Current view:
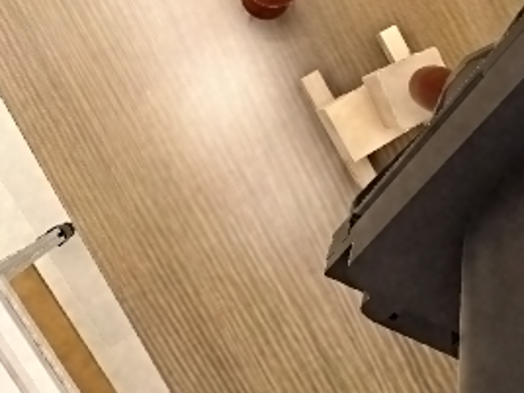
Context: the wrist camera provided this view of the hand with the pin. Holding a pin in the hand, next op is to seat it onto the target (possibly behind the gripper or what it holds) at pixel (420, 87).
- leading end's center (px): (427, 86)
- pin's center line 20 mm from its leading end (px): (440, 90)
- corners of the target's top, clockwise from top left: (376, 72), (437, 45), (462, 102), (402, 131)
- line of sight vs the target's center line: 18.4 deg
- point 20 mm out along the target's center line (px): (435, 84)
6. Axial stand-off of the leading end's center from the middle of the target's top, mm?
Hard to tell at this size: roughly 0 to 22 mm. A closer look would settle it.
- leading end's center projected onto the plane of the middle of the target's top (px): (420, 87)
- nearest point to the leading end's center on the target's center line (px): (426, 86)
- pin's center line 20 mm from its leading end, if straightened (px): (443, 82)
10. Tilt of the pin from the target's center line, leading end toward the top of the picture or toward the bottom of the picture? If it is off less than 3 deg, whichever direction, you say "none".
up
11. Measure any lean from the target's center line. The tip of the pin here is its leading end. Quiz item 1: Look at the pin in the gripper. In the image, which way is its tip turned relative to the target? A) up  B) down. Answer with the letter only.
A
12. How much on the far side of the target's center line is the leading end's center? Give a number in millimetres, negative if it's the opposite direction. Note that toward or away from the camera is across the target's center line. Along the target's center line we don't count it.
0.3
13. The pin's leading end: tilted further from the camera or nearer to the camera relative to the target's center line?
further
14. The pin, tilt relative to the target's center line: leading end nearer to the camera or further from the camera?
further
